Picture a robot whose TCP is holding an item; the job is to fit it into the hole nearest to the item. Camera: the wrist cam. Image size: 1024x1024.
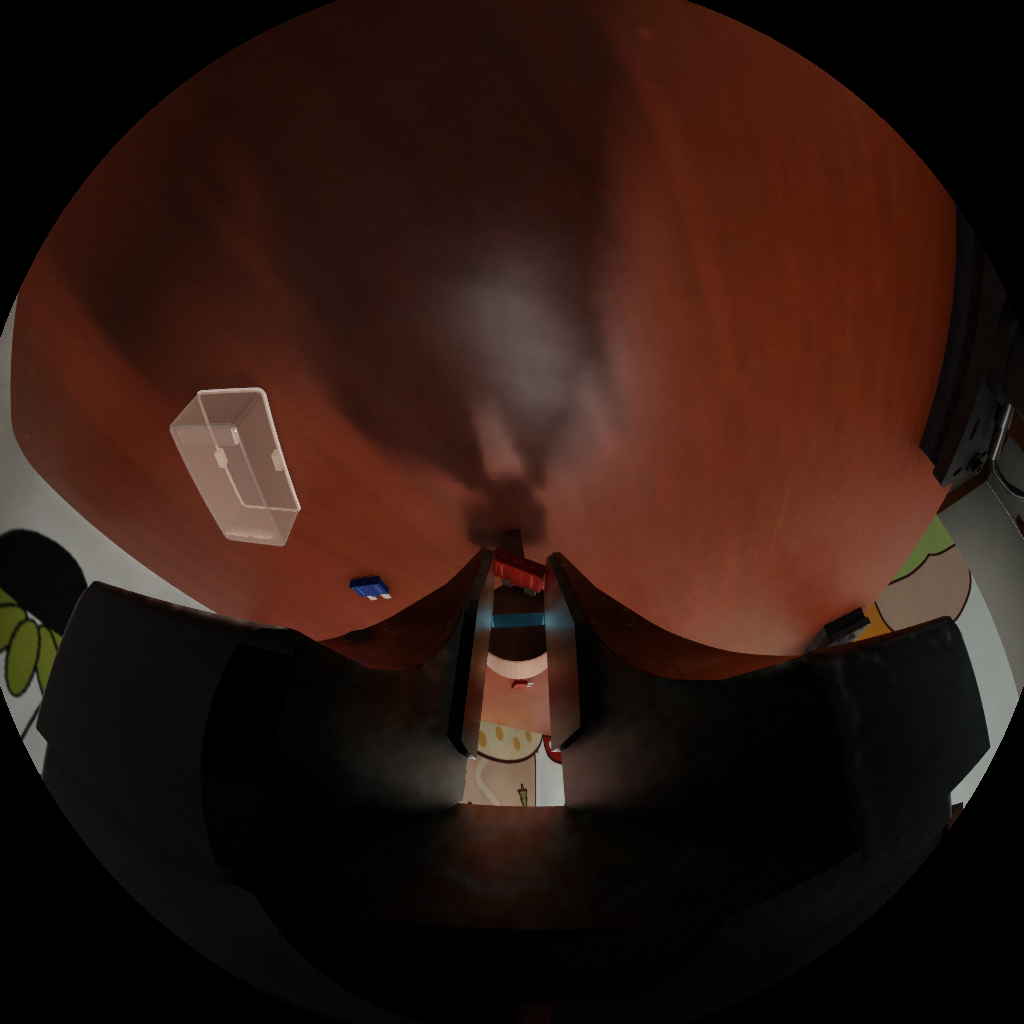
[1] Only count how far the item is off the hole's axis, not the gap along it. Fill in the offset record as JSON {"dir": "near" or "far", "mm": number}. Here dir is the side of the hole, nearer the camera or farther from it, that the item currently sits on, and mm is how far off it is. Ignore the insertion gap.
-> {"dir": "far", "mm": 12.9}

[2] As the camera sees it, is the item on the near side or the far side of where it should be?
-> the far side

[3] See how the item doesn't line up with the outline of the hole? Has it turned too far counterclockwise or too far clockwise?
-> clockwise

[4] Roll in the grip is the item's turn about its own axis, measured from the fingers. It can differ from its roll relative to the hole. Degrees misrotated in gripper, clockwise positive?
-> +23°
